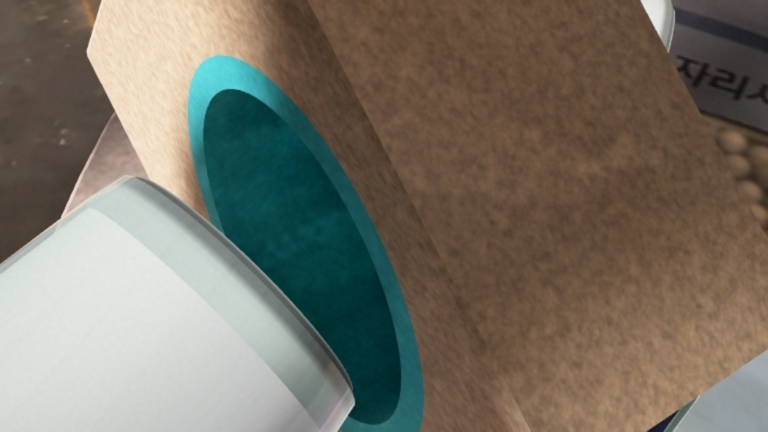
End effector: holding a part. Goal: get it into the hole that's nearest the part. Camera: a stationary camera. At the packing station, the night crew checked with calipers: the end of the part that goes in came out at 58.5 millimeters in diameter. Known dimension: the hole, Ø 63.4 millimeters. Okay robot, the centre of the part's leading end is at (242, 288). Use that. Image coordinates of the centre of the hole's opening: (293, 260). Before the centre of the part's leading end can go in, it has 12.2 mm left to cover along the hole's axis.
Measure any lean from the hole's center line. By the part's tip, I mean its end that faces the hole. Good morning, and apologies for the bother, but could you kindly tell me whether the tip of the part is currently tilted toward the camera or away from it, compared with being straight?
Toward
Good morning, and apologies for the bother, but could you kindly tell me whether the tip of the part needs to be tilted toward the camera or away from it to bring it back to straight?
Away
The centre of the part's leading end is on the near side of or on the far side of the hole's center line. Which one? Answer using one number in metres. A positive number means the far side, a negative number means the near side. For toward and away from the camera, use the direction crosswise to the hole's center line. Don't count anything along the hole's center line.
-0.0062
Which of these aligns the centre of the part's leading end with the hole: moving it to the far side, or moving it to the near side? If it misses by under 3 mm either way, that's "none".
Far side
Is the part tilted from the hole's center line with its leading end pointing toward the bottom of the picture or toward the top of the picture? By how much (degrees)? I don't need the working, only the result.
19° up
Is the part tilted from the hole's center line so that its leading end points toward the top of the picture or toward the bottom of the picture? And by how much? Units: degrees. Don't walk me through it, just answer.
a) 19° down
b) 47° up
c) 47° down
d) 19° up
d
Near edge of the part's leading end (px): (274, 280)
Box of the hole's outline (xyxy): [203, 89, 400, 424]
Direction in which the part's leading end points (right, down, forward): [0.67, -0.69, 0.28]
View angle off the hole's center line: 71°
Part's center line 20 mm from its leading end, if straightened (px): (131, 343)
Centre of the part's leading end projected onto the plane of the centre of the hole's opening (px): (305, 256)
